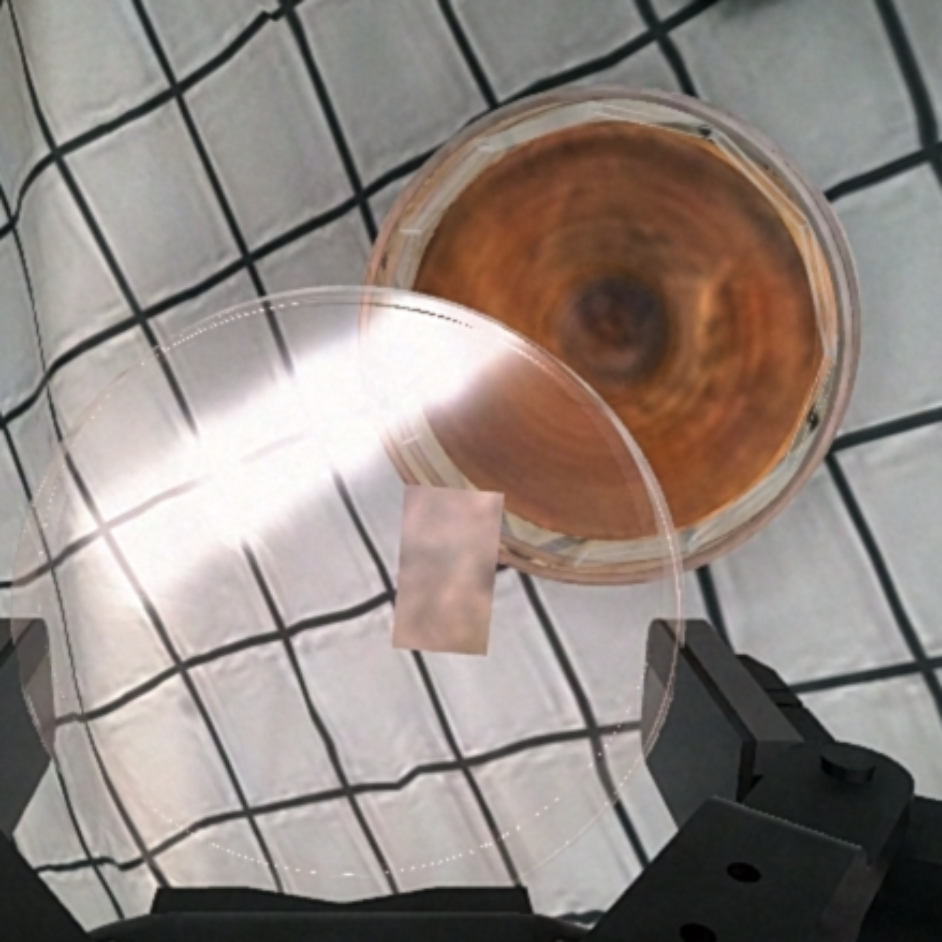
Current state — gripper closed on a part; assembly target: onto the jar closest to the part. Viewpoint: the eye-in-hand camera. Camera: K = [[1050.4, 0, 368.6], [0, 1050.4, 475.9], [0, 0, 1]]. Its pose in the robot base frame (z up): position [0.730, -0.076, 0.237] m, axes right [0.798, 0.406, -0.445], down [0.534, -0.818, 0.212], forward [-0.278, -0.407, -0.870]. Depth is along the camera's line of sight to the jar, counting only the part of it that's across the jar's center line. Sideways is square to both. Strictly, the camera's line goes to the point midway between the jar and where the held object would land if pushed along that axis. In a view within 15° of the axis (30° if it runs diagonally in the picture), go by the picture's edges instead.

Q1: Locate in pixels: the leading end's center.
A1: [350, 601]
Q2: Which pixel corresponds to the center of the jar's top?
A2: [577, 348]
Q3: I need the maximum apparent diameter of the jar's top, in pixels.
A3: 504 px
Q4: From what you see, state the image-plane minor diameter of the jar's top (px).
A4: 489 px
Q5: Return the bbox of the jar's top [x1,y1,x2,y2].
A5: [356, 84, 852, 587]
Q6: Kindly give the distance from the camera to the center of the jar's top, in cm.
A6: 18.0 cm
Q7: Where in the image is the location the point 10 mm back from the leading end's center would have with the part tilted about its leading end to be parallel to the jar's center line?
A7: [314, 626]
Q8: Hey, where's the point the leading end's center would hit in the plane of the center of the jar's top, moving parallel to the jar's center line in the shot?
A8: [482, 510]
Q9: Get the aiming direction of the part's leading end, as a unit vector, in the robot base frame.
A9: [-0.40, -0.20, -0.89]
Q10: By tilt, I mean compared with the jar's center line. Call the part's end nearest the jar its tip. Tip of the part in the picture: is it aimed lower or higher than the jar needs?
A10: higher
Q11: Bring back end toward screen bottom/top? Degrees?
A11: Toward screen top, 14°
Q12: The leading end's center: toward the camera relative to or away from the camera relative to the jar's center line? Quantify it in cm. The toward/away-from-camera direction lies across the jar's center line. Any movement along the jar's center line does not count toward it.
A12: away, 2.99 cm
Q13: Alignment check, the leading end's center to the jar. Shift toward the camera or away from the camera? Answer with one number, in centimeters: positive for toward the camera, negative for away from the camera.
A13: +2.99
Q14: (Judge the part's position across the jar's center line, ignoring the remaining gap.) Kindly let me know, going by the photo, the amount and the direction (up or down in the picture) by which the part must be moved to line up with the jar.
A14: Up, 16.5 mm
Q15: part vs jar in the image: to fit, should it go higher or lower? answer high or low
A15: high
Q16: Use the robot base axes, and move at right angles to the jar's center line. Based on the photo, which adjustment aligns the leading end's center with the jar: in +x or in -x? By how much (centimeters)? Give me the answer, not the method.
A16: +x, 0.06 cm
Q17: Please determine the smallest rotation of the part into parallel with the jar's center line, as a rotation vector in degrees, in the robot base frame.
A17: [12, -24, 0]
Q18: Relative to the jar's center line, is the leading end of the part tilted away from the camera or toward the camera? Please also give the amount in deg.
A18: away, 23 deg
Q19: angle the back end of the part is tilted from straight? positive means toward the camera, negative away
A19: +23°
